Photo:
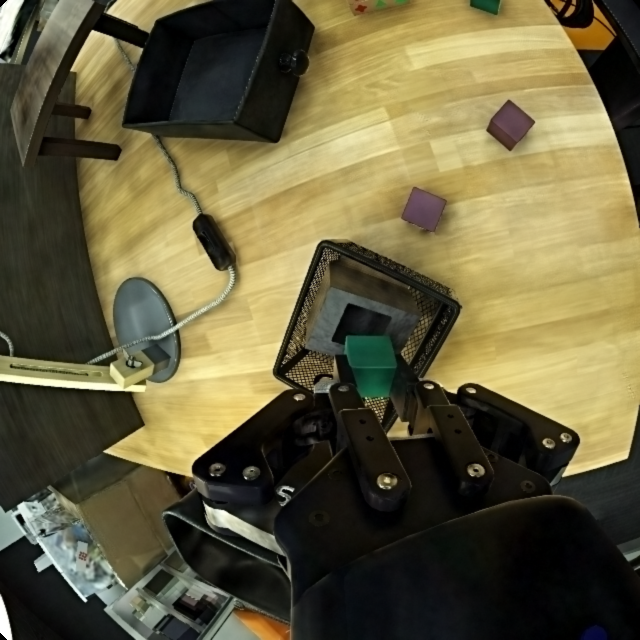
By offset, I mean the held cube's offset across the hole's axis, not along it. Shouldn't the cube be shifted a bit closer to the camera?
Yes
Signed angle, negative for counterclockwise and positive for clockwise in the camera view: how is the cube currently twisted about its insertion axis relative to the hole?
-17°
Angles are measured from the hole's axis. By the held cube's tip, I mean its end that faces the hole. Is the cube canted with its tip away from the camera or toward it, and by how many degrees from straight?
Tip toward the camera, 6°
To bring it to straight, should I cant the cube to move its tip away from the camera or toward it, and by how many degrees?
Tip away from the camera, 6°
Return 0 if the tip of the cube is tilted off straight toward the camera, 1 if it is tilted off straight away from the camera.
0
